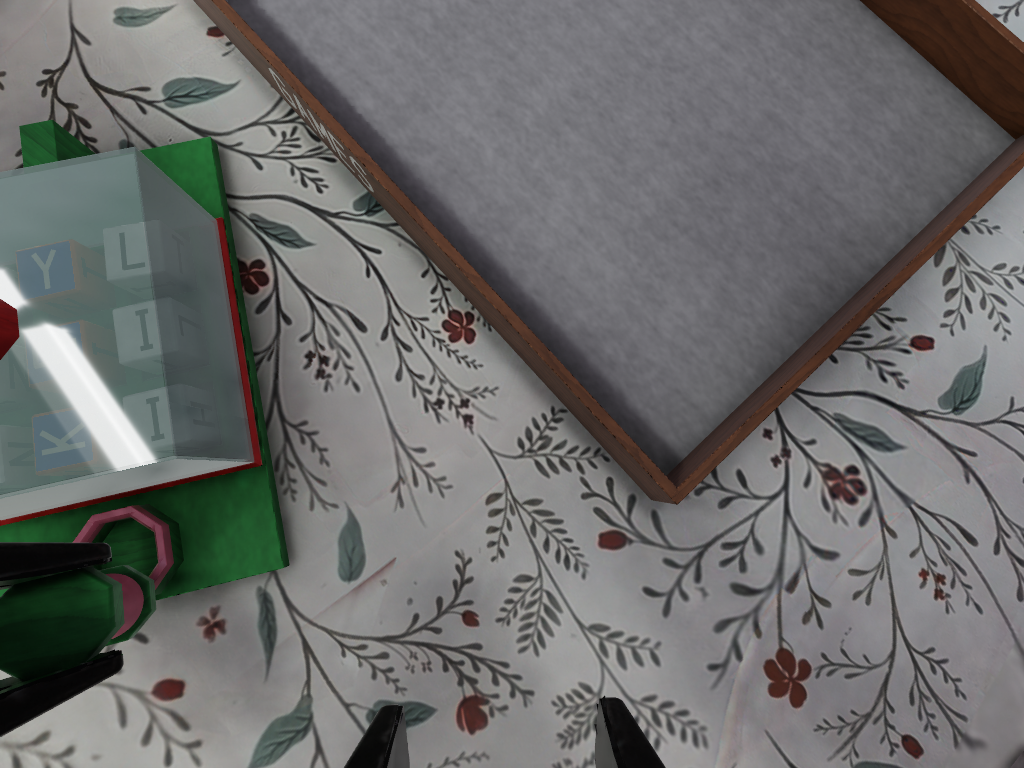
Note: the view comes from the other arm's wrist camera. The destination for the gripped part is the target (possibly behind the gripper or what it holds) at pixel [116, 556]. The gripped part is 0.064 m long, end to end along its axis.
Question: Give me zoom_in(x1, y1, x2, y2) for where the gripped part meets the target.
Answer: zoom_in(0, 468, 300, 768)
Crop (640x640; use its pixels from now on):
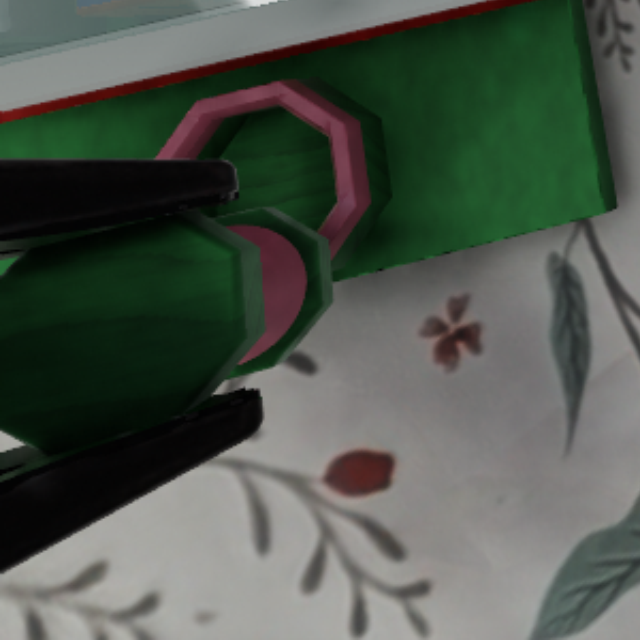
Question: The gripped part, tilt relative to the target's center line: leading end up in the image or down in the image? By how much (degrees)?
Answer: Down, 2 degrees
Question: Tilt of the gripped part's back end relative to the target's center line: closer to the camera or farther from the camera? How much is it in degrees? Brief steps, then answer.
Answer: If it were straight, the gripped part would be seen about 35° from end-on
It's seen about 10° from end-on
Its back end leans 35 - 10 = 25° closer to the camera, so its leading end points farther from the camera
Final answer: Closer, 25 degrees
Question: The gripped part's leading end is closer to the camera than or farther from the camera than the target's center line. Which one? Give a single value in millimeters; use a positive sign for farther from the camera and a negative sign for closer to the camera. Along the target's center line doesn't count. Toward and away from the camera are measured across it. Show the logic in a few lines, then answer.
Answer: Leading end at (244, 291), target at (249, 189)
Gap along the axis ≈ 11.4 mm
Pushed straight in, it lands at (295, 274)
Its miss has a component of 32.5 px closer to the camera
Scale that way ≈ 6.6 px/mm
Offset = 32.5 / 6.6 = 4.9 mm
Final answer: -4.9
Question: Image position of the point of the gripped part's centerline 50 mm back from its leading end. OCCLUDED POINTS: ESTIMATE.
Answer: (147, 316)
